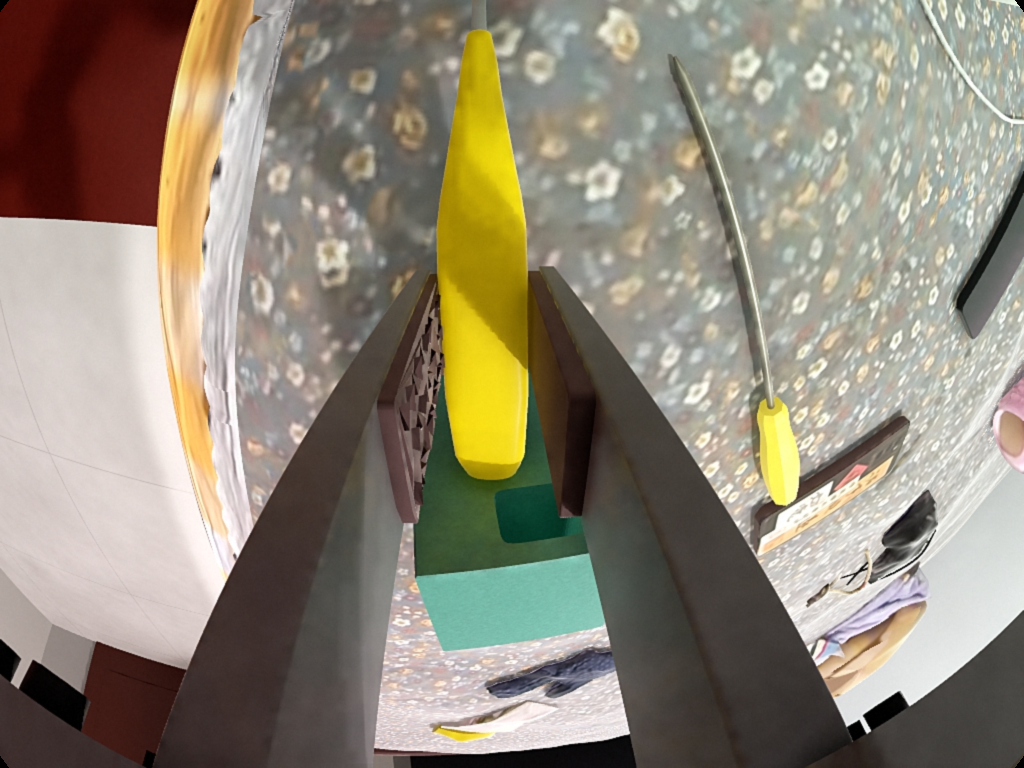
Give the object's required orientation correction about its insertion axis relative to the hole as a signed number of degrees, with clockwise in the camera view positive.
-11°

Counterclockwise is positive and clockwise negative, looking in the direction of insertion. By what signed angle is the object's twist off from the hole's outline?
-11°

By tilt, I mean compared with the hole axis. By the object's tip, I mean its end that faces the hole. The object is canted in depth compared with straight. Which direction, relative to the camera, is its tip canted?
Toward the camera

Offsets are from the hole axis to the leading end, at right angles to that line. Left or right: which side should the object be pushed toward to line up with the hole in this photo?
right

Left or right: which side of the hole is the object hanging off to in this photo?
left

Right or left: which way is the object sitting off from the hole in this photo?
left

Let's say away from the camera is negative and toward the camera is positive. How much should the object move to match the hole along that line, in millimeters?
+12.7 mm

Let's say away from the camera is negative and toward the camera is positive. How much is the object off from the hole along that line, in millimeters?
-12.7 mm

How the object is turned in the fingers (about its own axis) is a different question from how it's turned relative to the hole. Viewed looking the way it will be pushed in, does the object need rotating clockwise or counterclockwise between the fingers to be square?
counterclockwise

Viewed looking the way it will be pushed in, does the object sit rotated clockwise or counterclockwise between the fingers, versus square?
clockwise
